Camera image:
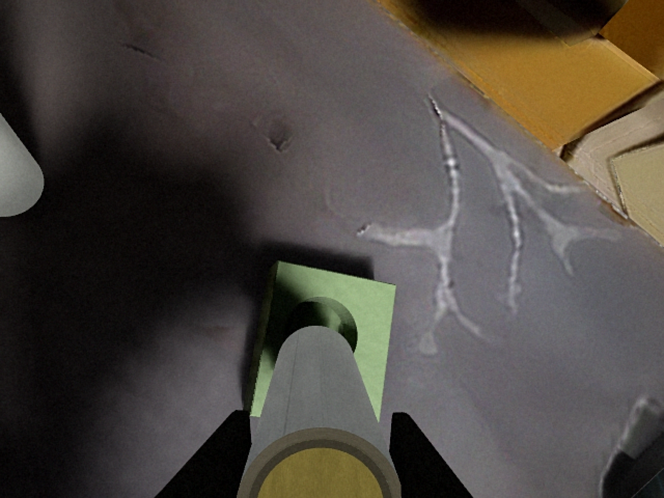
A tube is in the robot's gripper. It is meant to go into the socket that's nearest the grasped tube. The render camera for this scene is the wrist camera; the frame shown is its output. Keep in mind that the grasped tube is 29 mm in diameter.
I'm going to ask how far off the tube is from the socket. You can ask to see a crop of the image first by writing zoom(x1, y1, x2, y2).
zoom(170, 168, 500, 498)
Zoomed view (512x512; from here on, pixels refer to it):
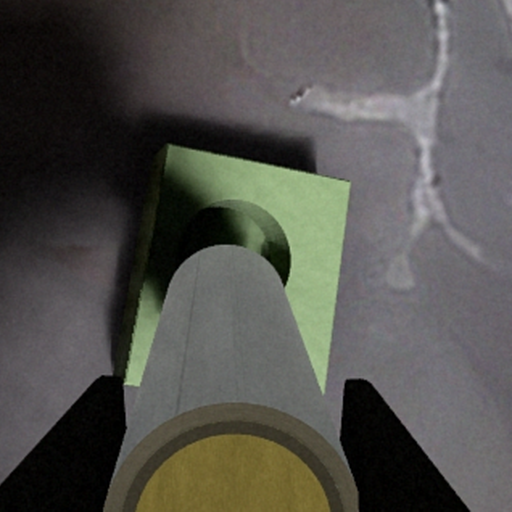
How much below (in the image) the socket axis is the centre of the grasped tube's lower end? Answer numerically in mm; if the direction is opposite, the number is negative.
11.1
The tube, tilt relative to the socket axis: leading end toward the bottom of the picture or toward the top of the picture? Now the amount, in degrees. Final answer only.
12.5° up
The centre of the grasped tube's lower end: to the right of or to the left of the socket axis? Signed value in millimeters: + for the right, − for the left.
-3.2
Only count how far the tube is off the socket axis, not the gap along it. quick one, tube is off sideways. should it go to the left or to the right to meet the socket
to the right
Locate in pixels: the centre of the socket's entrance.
(234, 259)
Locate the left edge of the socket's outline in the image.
(174, 258)
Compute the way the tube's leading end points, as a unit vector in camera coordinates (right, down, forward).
[-0.04, -0.02, 1.00]
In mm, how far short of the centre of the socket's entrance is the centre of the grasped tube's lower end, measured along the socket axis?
Hard to tell when looking along the axis: probably 0 to 10 mm. A side view would settle it.
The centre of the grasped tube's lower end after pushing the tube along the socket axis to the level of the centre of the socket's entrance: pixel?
(221, 304)
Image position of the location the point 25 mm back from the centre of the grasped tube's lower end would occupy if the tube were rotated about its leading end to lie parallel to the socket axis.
(253, 305)
